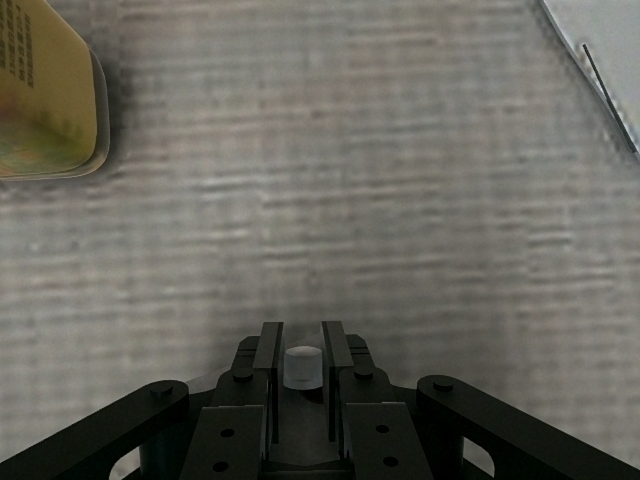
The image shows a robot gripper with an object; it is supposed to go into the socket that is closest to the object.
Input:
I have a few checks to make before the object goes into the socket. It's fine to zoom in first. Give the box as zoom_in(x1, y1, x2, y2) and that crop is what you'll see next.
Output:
zoom_in(230, 330, 370, 470)
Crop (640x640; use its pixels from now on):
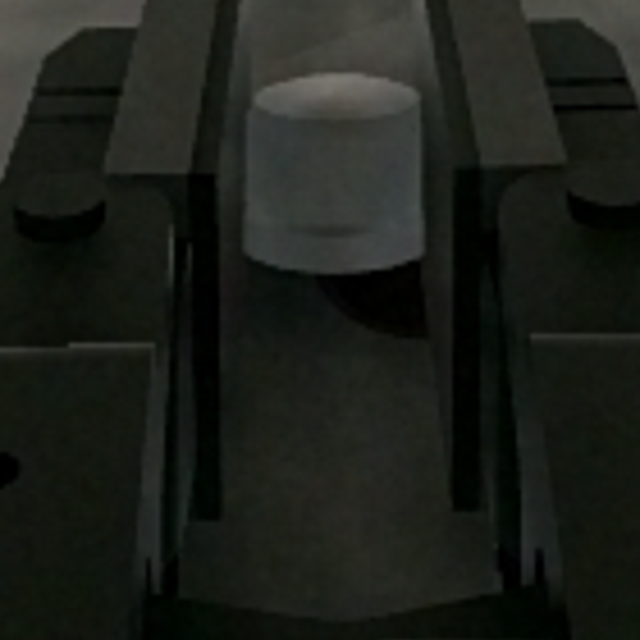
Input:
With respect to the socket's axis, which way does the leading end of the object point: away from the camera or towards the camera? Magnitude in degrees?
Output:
Towards, 23°
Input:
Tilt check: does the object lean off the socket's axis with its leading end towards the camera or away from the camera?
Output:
Towards
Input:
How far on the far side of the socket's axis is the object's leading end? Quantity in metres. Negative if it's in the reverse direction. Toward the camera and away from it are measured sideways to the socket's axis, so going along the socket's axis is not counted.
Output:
-0.0023
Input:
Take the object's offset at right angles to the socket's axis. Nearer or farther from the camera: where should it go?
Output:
farther
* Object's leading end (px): [336, 240]
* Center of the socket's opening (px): [426, 255]
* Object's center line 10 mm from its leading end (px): [336, 103]
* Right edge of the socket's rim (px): [528, 253]
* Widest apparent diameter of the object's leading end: 194 px
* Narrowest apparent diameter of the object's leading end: 65 px
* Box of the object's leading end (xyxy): [239, 208, 432, 274]
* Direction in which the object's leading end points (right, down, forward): [0.00, 1.00, 0.04]
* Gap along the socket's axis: 0.0038 m
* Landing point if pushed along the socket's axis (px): [337, 279]
